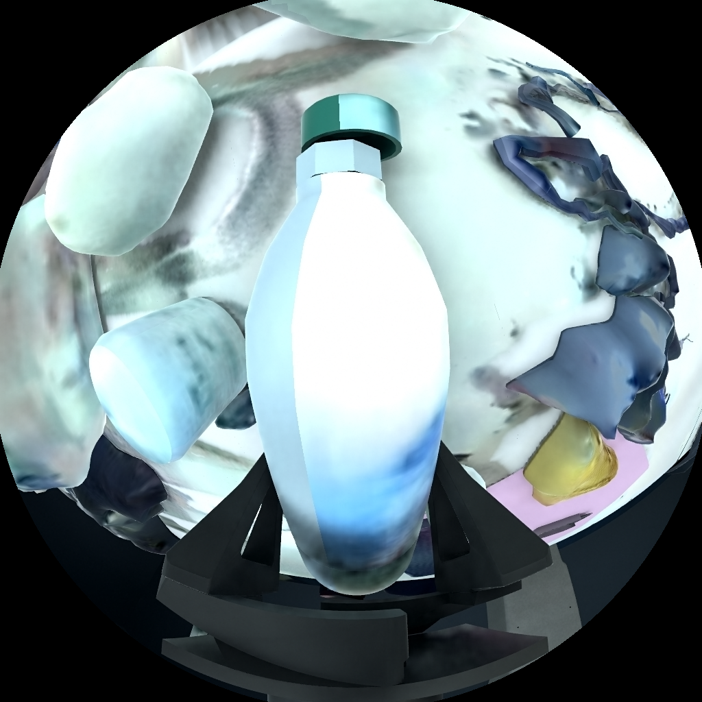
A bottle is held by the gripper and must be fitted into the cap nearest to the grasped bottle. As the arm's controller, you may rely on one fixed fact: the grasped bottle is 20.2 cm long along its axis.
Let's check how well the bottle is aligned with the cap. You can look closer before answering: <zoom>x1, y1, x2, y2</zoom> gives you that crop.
<zoom>170, 90, 560, 480</zoom>
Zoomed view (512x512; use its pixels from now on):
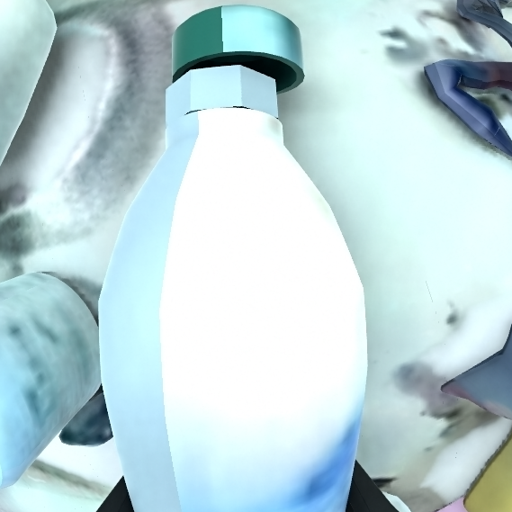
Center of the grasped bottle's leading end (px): [222, 91]
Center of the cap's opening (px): [238, 79]
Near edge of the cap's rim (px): [239, 54]
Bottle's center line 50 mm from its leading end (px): [229, 277]
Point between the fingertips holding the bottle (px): [240, 464]
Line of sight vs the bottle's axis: 62°
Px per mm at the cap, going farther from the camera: 1.4
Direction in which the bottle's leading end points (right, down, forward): [-0.04, -0.96, -0.28]
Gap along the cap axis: 4 mm
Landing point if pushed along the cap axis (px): [221, 79]
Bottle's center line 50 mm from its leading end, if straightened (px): [230, 274]

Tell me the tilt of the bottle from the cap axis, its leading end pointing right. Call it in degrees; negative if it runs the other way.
0

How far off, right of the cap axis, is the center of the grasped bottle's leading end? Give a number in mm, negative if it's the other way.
-4

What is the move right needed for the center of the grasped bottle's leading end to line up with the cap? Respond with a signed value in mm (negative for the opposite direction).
4

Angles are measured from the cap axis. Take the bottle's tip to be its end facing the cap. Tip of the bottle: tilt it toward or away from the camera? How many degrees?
Toward, 6°

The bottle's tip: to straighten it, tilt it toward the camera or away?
Toward, by 6°.
